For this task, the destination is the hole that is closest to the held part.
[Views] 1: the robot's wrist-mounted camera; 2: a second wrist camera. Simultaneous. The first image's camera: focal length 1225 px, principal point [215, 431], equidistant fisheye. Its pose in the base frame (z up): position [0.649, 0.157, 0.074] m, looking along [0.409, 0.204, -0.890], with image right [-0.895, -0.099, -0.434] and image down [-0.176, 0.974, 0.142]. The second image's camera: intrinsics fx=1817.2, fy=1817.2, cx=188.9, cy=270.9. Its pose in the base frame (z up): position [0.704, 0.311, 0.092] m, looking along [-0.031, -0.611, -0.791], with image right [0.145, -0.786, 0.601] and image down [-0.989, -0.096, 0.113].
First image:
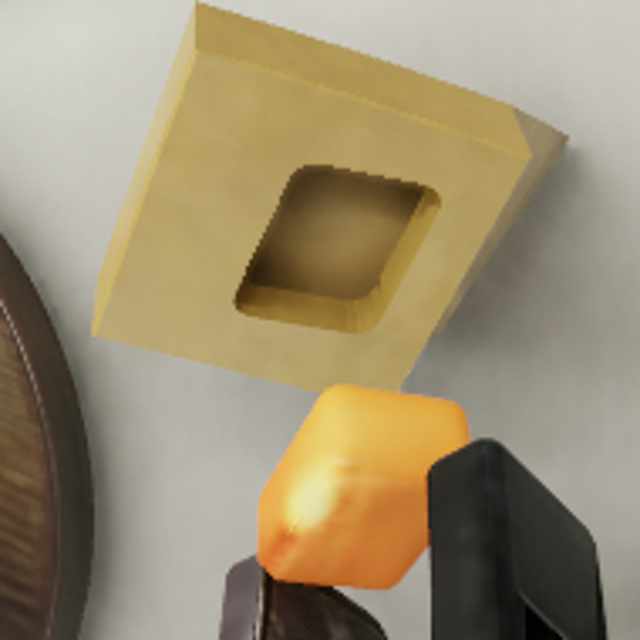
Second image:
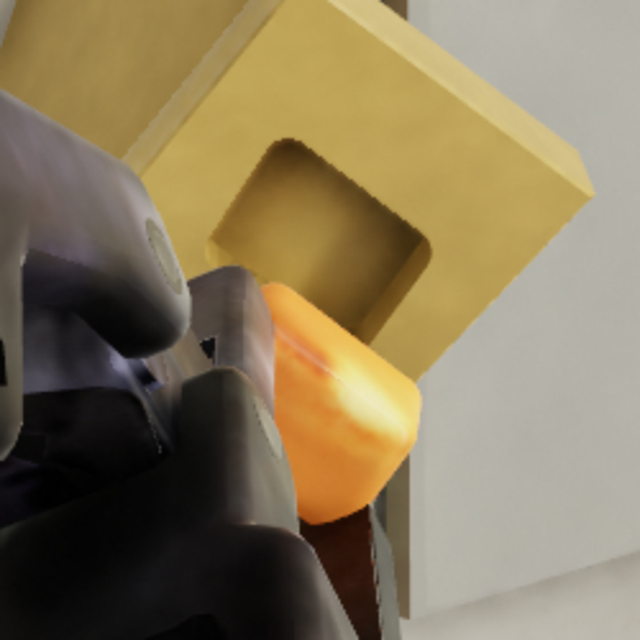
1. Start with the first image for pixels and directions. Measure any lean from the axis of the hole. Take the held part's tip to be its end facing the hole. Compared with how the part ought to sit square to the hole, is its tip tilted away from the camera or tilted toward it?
Toward it
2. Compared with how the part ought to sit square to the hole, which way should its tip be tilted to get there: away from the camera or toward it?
Away from the camera
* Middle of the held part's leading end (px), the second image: [309, 380]
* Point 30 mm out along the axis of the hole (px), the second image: [329, 376]
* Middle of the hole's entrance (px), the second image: [318, 251]
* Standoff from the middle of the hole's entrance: 32.6 mm
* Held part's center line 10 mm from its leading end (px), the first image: [364, 519]
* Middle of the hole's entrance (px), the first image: [335, 253]
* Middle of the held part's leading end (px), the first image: [356, 446]
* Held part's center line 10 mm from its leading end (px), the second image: [305, 429]
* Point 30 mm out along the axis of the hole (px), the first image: [357, 413]
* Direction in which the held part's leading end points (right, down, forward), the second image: [0.11, -0.43, 0.90]
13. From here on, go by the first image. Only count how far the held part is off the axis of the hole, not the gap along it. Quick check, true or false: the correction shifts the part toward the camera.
True
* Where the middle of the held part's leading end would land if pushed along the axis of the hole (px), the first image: [332, 267]
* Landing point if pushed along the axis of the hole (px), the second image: [301, 244]
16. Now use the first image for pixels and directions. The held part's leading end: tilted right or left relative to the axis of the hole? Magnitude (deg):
Right, 1 degree
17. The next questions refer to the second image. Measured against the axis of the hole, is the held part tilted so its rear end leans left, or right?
Left
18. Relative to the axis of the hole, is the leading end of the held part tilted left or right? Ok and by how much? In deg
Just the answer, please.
Right, 4 degrees
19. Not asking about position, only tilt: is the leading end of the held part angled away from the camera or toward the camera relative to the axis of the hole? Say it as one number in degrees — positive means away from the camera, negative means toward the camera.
2
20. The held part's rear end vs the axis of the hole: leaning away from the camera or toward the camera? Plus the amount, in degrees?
Toward, 2 degrees
